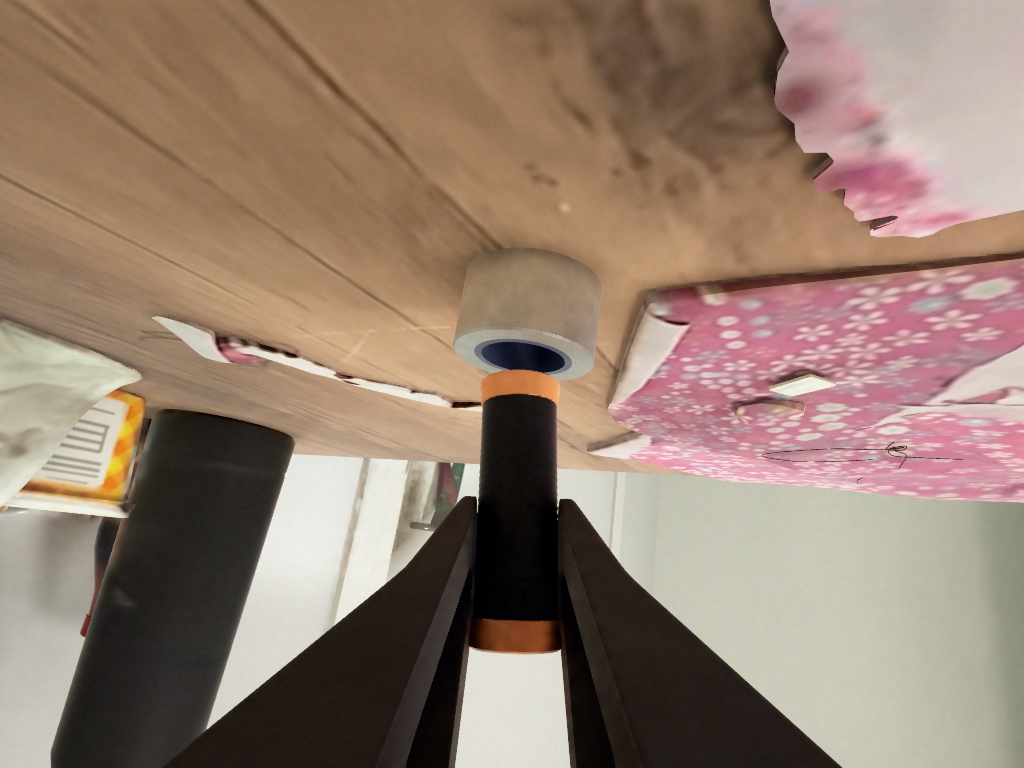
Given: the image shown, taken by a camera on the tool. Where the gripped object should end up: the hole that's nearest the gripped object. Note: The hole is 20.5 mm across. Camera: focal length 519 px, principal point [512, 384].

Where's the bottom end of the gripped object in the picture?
[520, 383]

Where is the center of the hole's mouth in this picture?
[522, 358]

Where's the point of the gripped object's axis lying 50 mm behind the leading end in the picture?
[515, 610]

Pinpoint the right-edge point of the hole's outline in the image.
[564, 364]

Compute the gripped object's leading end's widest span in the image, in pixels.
79 px

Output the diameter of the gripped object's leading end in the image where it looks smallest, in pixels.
28 px

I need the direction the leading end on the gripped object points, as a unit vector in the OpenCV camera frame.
[0.02, -0.94, 0.35]

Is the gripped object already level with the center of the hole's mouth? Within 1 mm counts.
No

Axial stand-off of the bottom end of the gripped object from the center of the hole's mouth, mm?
6.6 mm

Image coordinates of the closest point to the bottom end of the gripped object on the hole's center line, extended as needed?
[519, 383]

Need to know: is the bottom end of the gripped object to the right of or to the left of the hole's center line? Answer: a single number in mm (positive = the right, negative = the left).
0.2

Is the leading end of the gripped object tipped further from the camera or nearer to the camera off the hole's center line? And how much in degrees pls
Further, 3.7°

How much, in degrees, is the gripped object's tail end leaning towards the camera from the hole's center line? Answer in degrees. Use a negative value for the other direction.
3.7

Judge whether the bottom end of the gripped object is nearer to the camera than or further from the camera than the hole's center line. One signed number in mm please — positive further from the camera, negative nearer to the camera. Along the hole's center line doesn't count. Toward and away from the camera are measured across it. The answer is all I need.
-0.3

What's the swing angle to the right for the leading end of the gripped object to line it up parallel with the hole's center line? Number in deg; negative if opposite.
6.6

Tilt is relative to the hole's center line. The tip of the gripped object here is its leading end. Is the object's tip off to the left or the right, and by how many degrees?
The left, 6.6°
